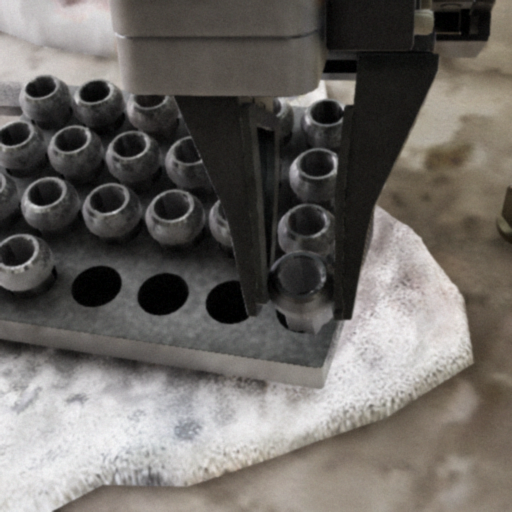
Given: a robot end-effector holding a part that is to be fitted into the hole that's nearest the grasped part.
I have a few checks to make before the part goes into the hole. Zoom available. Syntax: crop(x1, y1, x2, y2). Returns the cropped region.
crop(230, 210, 400, 380)
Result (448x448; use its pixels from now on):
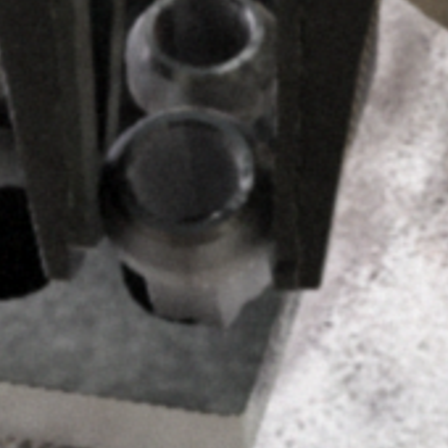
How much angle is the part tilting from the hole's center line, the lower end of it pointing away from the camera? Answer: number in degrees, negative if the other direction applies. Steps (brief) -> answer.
Lower end at [204, 269]
20 mm back along its center line: [190, 202]
If it were straight, that would be at [196, 177]
The difference has a component of 23.1 px nearer to the camera
At about 6.83 px/mm, that's 23.1 / 6.83 = 3.4 mm
Its tail end leans asin(3.4 / 20) = 10° that way, so its lower end points further from the camera
Final answer: +10
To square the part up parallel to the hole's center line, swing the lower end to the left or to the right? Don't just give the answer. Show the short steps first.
Lower end at [204, 269]
20 mm back along its center line: [190, 202]
If it were straight, that would be at [196, 177]
The difference has a component of 7.6 px to the left
At about 8.41 px/mm, that's 7.6 / 8.41 = 0.9 mm
Its tail end leans asin(0.9 / 20) = 3° that way, so its lower end points to the right
Final answer: left
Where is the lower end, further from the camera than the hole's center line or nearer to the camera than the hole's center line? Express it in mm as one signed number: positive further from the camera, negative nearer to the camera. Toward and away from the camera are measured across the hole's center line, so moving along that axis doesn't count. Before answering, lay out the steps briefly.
Lower end at [204, 269], hole at [192, 264]
Gap along the axis ≈ 6.5 mm
Pushed straight in, it lands at [206, 296]
Its miss has a component of 33.3 px nearer to the camera
Scale that way ≈ 6.45 px/mm
Offset = 33.3 / 6.45 = 5.2 mm
Final answer: -5.2
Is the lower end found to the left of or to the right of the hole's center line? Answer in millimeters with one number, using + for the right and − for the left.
+1.5
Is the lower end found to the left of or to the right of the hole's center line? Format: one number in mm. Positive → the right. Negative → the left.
+1.5
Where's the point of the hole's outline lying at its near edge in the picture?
[197, 324]
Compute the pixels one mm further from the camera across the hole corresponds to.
6.4
